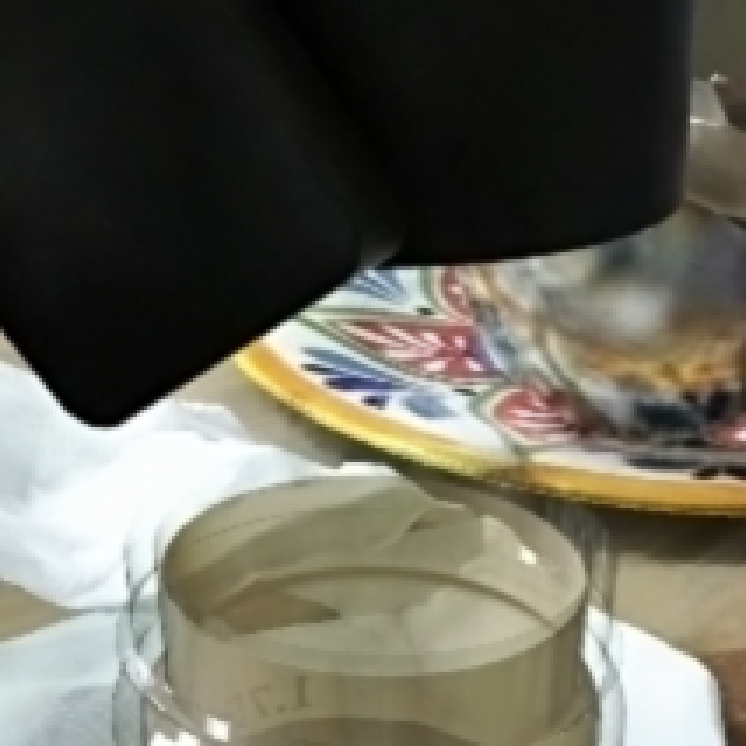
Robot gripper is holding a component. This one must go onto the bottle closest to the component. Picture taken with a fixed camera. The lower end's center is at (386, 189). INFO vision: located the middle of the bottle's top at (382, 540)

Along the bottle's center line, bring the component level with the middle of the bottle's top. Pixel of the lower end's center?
(383, 528)
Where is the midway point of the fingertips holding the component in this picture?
(401, 259)
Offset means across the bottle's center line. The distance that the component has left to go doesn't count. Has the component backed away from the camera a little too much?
Yes
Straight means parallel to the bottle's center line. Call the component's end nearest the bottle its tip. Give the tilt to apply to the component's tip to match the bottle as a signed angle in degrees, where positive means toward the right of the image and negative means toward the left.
-6°
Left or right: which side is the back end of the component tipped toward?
Left
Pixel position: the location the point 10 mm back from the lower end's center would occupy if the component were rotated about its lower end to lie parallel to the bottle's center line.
(387, 24)
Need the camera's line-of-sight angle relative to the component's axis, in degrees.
78°
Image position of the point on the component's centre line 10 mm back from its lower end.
(370, 22)
